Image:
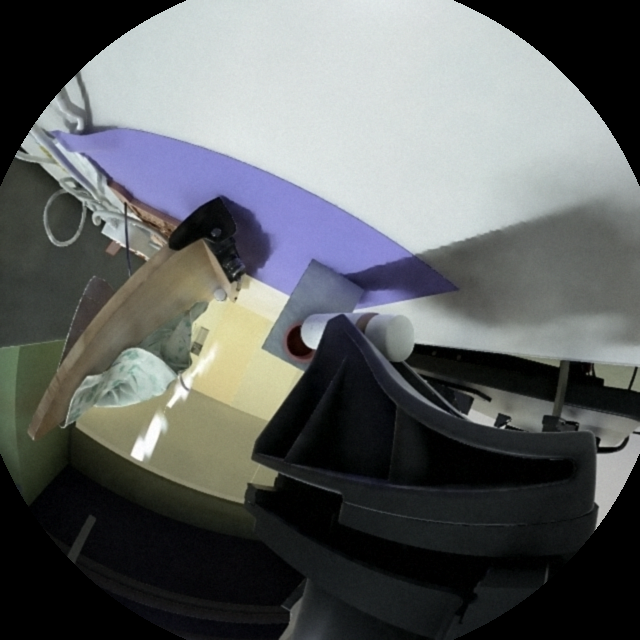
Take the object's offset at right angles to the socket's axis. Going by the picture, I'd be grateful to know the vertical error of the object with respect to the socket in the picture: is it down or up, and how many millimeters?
Up, 7.4 mm
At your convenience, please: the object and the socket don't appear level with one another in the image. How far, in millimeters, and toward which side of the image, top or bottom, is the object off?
Toward the top, 7.4 mm
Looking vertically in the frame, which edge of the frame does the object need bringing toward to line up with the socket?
The bottom edge
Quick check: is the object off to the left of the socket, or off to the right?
It's off to the right.
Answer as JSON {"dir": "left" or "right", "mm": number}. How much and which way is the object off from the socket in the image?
{"dir": "right", "mm": 6.3}
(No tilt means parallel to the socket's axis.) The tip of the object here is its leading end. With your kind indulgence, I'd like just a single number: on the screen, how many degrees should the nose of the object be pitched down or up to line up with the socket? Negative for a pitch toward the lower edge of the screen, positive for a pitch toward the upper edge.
-3°
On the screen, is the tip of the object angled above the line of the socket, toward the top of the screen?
Yes
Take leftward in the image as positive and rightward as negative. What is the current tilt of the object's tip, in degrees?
19°
